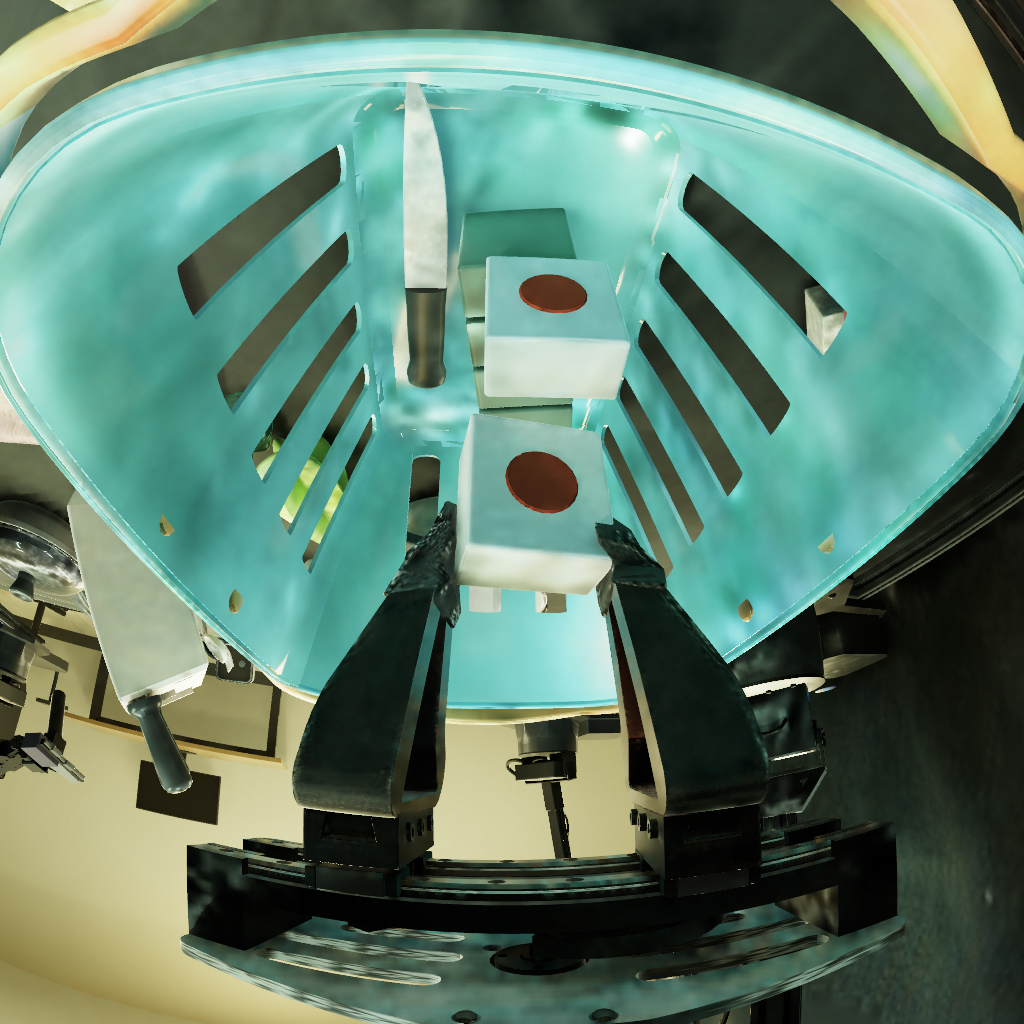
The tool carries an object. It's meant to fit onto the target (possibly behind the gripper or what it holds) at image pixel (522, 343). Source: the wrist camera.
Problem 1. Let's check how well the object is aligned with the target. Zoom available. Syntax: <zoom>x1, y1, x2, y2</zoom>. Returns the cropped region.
<zoom>330, 220, 780, 670</zoom>
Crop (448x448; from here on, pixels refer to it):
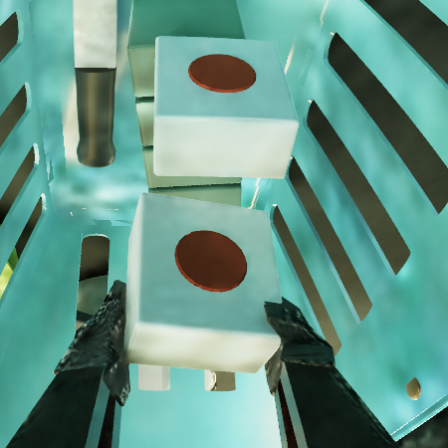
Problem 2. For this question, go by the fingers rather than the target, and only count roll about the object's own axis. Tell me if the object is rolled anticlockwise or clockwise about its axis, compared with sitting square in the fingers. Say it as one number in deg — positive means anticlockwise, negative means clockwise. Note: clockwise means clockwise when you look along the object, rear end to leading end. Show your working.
Across its leading end, its midline runs from (134, 215) to (257, 233)
Square in the fingers, that would run from (134, 228) to (261, 220)
So it's rolled about 18° clockwise
=> -18
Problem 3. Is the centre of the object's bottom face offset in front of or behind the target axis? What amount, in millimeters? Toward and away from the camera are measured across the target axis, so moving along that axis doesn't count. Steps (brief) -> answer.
Leading end at (197, 224), target at (191, 122)
Gap along the axis ≈ 44.3 mm
Pushed straight on, it lands at (191, 121)
Its miss has a component of 1.3 px toward the viewer
Scale that way ≈ 2.3 px/mm
Offset = 1.3 / 2.3 = 0.6 mm
=> 0.6 mm in front
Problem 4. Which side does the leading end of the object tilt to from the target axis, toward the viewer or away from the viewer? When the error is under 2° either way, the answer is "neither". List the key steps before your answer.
If it were straight, the object would be seen about 51° from end-on
It's seen about 50° from end-on
Its rear end leans 51 - 50 = 1° toward the viewer, so its leading end points away from the viewer
=> neither
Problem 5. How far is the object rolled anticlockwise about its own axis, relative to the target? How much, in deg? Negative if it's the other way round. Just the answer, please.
-17
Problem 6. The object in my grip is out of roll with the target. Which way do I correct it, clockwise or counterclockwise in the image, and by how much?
Counterclockwise, by 17°.
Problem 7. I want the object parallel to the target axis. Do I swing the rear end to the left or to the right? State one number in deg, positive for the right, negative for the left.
0
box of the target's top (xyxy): [133, 97, 246, 147]
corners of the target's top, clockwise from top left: (133, 103), (246, 97), (244, 142), (140, 147)
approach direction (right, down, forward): [-0.02, -0.85, 0.53]
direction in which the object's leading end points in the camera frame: [-0.02, -0.84, 0.54]
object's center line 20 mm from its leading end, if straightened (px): (200, 285)
